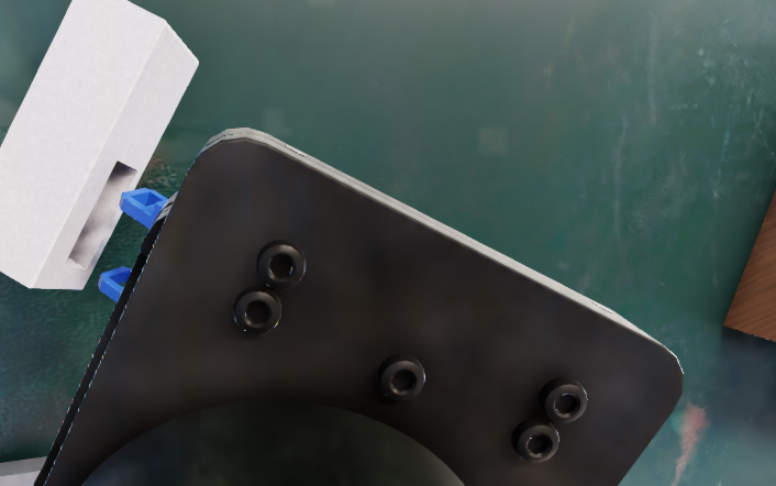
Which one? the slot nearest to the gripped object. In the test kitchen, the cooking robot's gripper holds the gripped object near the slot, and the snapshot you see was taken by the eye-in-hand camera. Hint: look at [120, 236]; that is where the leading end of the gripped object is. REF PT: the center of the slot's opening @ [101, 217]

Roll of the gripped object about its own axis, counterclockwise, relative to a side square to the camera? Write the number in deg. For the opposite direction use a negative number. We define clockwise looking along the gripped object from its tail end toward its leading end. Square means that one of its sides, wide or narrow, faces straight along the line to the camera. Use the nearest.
33
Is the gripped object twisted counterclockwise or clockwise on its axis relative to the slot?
Counterclockwise
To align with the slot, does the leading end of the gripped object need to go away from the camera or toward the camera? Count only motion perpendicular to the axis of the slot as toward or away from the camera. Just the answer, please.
Toward
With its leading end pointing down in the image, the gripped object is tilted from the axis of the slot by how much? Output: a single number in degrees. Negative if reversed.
-4
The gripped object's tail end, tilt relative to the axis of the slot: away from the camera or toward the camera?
Toward
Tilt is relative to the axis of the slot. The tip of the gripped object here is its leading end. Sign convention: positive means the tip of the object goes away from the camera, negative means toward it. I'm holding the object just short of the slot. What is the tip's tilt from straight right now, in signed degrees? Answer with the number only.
11
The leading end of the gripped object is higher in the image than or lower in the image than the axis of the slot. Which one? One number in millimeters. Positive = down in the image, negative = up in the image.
2.1
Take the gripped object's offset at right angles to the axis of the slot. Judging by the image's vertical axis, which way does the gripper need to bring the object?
Up
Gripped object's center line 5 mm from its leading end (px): [133, 245]
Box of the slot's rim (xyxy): [63, 160, 137, 269]
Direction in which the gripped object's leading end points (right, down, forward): [-0.79, -0.52, 0.32]
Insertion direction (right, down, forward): [-0.86, -0.49, 0.14]
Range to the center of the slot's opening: 21.2 cm
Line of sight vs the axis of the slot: 67°
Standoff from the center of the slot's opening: 7.2 mm
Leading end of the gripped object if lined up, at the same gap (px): [122, 229]
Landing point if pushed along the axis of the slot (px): [99, 224]
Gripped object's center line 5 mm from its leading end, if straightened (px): [135, 245]
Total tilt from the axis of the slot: 11°
